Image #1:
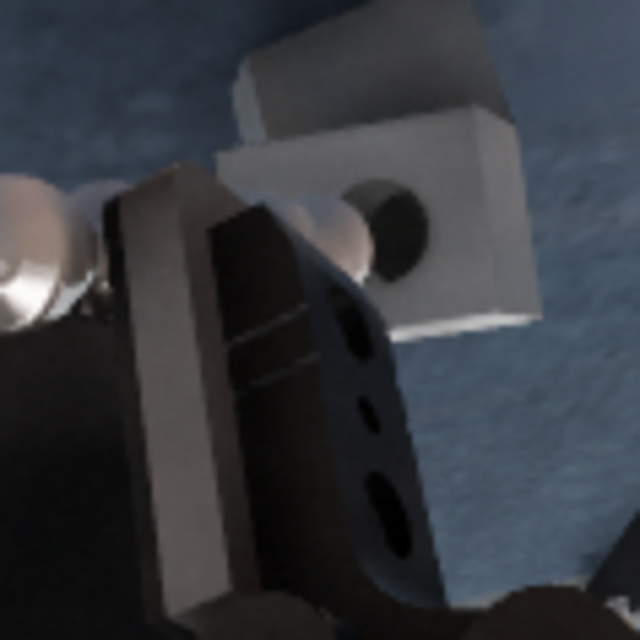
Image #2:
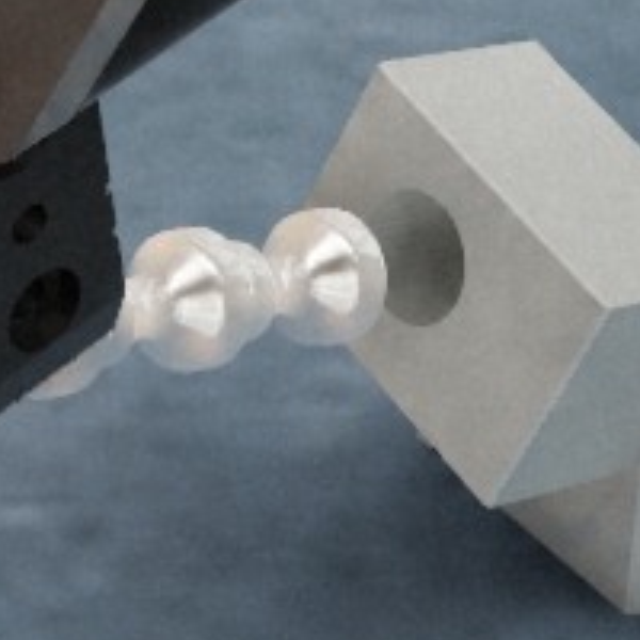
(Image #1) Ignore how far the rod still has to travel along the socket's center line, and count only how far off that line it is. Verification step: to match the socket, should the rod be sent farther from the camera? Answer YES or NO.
NO

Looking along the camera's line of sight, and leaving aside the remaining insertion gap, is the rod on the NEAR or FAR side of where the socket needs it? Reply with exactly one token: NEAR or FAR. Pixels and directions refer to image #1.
FAR

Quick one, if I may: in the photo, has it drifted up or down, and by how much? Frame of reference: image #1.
Down, 3.3 mm

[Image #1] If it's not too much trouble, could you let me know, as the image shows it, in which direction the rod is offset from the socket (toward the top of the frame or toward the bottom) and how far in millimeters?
Toward the bottom of the frame, 3.3 mm

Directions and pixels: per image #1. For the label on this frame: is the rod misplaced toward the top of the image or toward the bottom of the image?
Bottom

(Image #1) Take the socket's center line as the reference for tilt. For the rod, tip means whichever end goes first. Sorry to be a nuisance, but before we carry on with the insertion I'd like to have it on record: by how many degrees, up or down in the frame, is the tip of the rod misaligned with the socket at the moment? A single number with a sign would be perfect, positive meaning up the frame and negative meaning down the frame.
+4.3°
